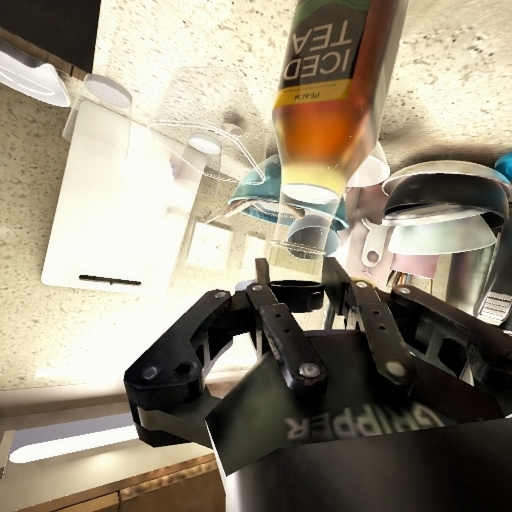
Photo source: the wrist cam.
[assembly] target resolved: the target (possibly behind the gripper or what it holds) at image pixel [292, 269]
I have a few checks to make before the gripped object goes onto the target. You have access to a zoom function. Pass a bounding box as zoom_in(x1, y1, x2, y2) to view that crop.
zoom_in(230, 210, 360, 340)
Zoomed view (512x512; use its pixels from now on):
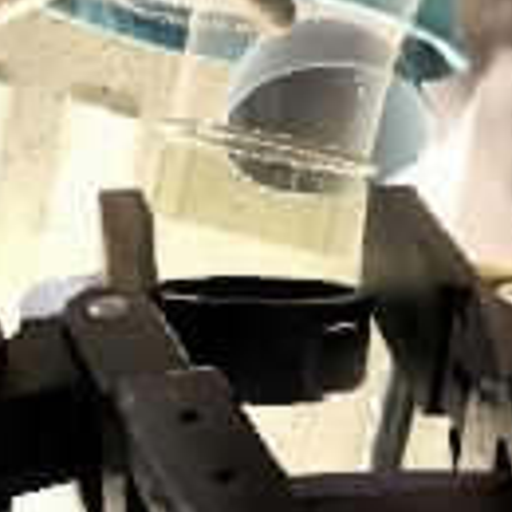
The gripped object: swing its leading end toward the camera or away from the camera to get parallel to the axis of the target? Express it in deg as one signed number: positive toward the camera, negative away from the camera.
-3
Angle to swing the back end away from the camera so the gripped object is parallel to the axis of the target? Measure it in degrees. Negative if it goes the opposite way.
-3
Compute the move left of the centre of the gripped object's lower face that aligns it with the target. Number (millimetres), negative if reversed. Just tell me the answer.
3
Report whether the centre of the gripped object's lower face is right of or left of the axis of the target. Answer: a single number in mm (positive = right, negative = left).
3
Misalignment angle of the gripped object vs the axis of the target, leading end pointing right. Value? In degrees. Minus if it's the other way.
-12
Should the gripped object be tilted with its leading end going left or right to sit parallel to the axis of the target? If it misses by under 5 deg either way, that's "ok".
Right
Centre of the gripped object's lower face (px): (253,287)
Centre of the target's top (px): (244,236)
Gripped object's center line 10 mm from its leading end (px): (252,347)
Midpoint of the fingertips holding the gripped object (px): (247,238)
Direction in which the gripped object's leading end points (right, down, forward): [0.01, -1.00, -0.01]
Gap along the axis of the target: 8 mm
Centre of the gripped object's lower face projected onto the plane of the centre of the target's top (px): (263,240)
